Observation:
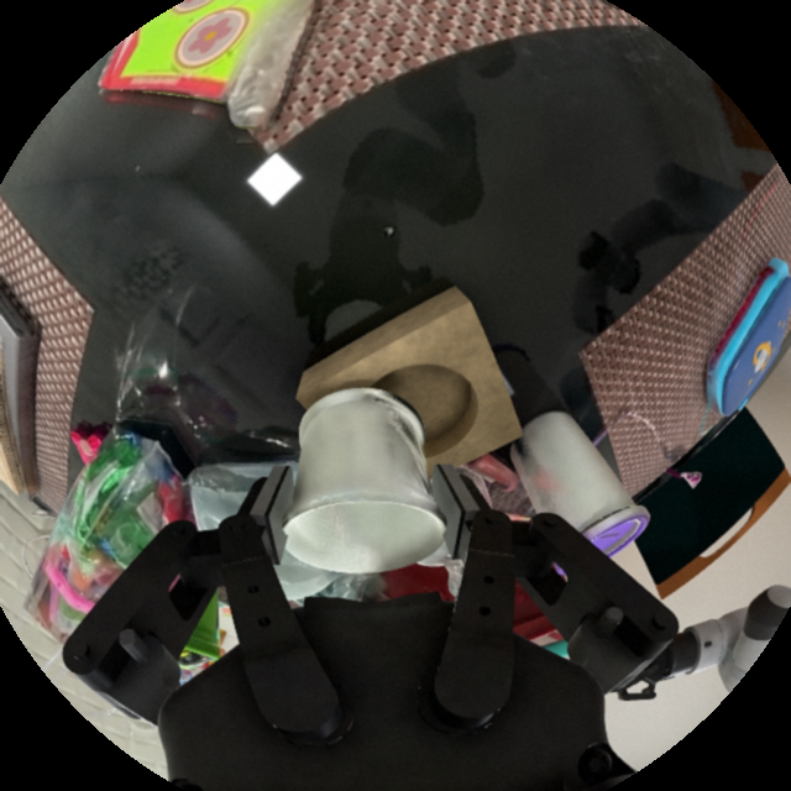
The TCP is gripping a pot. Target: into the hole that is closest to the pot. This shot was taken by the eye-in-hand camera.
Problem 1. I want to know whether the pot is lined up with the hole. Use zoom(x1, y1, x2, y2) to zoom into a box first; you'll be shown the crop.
zoom(170, 310, 590, 730)
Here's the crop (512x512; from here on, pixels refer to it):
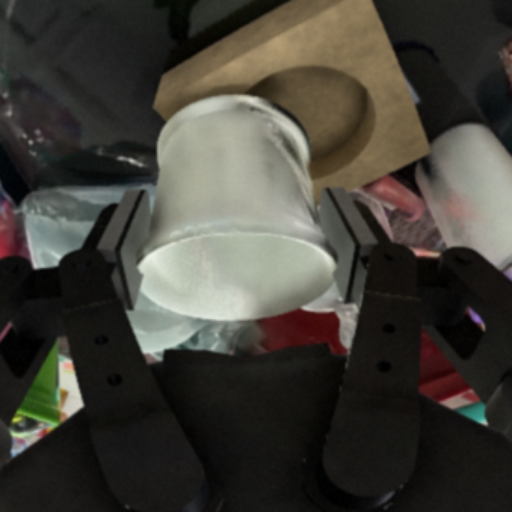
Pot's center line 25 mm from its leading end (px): [234, 200]
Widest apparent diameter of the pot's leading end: 151 px
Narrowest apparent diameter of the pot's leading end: 108 px
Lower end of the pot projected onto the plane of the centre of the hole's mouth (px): [234, 143]
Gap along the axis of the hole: 7.1 mm
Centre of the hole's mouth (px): [303, 131]
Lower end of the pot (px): [234, 154]
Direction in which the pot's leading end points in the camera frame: [-0.08, -0.60, 0.80]
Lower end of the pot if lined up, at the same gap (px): [305, 141]
